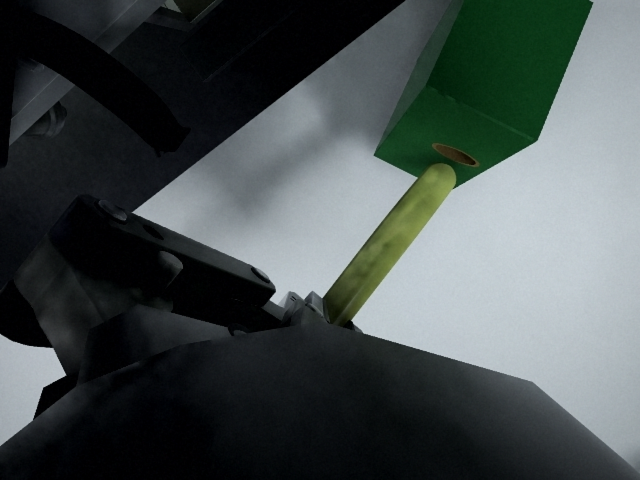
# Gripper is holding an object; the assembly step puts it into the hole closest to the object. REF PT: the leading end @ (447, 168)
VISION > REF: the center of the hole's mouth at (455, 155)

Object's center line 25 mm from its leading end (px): (408, 218)
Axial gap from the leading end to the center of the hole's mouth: 2.9 mm
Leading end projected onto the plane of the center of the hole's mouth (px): (450, 161)
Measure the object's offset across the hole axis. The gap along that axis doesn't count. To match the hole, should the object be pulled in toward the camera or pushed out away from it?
Pulled in
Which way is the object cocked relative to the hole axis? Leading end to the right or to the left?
Right
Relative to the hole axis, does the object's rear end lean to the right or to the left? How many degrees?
Left, 14 degrees
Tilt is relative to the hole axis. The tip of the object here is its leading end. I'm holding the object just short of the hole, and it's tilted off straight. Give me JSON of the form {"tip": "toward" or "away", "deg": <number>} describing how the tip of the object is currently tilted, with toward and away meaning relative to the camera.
{"tip": "toward", "deg": 2}
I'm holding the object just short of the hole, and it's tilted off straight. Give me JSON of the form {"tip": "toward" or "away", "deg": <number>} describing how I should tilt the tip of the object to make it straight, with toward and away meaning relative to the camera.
{"tip": "away", "deg": 2}
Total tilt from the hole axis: 14 degrees
